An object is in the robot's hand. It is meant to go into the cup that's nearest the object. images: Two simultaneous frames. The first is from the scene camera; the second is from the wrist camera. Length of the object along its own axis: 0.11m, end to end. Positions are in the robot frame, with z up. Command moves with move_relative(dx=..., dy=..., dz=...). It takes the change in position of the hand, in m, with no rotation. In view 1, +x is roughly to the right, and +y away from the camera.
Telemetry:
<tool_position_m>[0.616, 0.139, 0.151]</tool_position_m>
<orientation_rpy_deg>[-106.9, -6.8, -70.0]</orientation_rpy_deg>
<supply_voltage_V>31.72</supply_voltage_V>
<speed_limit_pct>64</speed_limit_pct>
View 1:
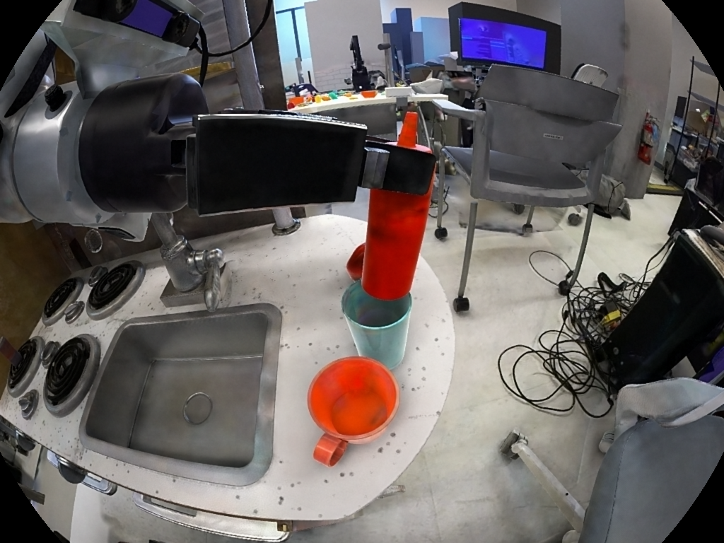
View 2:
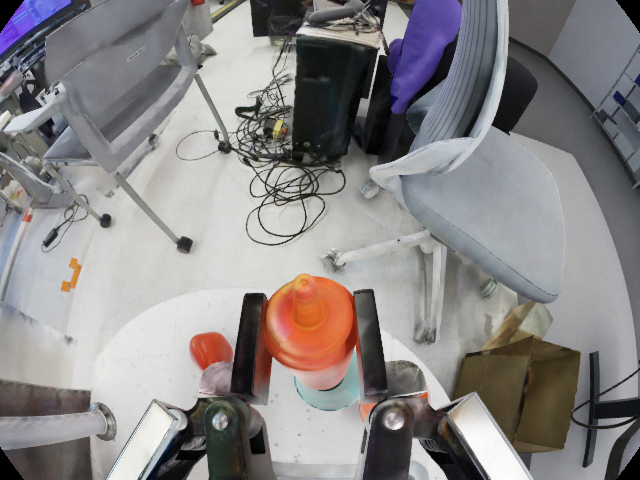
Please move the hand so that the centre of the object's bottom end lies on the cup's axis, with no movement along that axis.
move_relative(dx=-0.006, dy=-0.010, dz=0.000)
